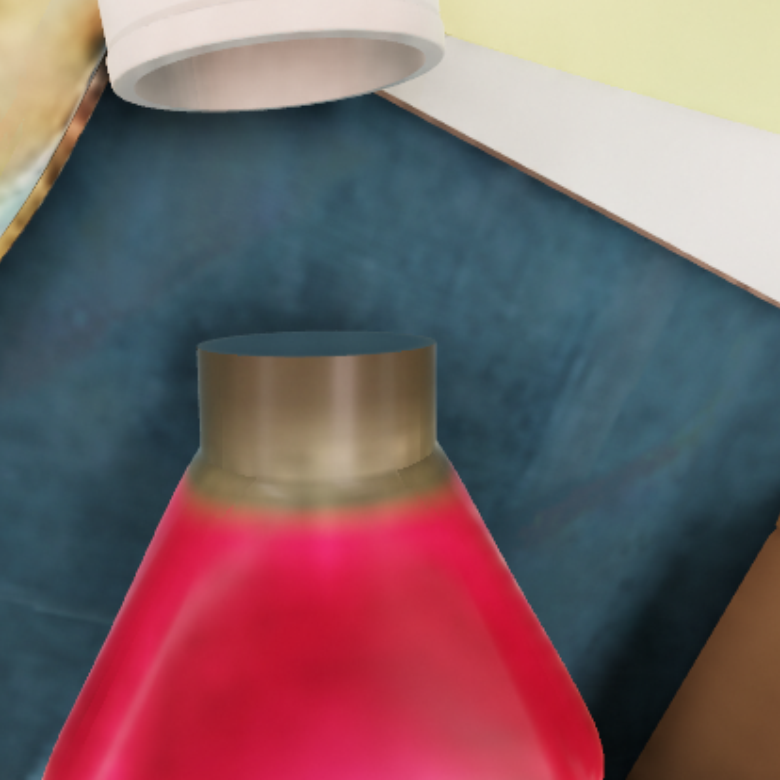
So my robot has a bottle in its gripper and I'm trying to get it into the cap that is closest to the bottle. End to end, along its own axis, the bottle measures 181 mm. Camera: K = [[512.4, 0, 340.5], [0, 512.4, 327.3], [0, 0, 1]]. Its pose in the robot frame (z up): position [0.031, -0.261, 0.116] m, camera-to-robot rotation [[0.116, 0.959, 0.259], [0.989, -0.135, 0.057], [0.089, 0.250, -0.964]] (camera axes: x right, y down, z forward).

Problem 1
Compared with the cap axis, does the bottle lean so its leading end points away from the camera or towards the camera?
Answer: away
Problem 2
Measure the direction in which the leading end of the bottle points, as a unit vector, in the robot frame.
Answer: [-0.98, 0.12, -0.17]
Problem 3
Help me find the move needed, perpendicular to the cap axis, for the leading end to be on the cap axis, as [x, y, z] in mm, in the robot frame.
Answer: [0.0, 0.0, 0.3]
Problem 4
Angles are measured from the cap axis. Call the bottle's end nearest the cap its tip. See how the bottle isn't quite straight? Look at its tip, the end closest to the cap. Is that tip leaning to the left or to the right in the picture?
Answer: Right
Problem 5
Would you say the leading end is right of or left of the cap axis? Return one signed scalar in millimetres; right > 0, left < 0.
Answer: 0
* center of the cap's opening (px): [283, 81]
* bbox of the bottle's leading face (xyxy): [197, 330, 435, 356]
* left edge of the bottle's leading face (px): [199, 343]
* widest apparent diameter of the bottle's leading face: 238 px
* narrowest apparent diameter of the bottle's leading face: 26 px
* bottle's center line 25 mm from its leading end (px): [320, 502]
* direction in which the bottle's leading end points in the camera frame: [-0.01, -1.00, -0.08]
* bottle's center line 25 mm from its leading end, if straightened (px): [337, 487]
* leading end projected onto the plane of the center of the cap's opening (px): [283, 82]
